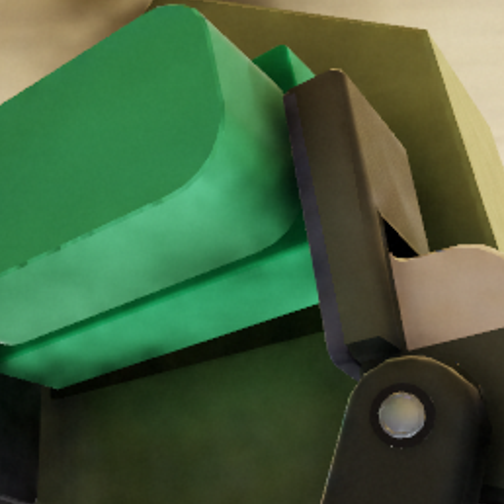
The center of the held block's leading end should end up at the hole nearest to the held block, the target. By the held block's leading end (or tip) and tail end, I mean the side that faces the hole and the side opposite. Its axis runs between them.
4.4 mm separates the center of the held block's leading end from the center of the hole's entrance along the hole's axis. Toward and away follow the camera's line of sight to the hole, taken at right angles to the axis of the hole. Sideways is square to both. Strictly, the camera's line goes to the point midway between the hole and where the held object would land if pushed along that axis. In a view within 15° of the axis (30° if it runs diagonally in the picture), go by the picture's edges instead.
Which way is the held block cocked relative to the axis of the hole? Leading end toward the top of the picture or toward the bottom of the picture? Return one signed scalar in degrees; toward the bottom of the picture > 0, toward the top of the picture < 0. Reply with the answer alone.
-1

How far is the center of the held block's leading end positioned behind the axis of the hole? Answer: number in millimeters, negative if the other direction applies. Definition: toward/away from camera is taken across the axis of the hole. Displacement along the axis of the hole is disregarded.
-2

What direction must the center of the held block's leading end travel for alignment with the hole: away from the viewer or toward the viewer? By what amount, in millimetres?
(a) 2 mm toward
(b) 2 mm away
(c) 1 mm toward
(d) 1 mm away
b

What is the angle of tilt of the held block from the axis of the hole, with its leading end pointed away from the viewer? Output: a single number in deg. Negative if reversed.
0

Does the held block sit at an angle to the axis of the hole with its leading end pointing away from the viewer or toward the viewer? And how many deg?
0°

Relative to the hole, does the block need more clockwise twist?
Yes.

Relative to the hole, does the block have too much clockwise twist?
No.
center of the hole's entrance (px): (187, 272)
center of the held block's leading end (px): (187, 254)
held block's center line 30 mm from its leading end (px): (71, 192)
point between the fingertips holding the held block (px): (139, 195)
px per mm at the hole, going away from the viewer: 4.6
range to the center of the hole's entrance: 13.8 cm
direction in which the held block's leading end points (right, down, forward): [0.65, 0.34, 0.68]
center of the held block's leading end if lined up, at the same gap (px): (173, 265)
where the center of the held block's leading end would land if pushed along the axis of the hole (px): (201, 262)
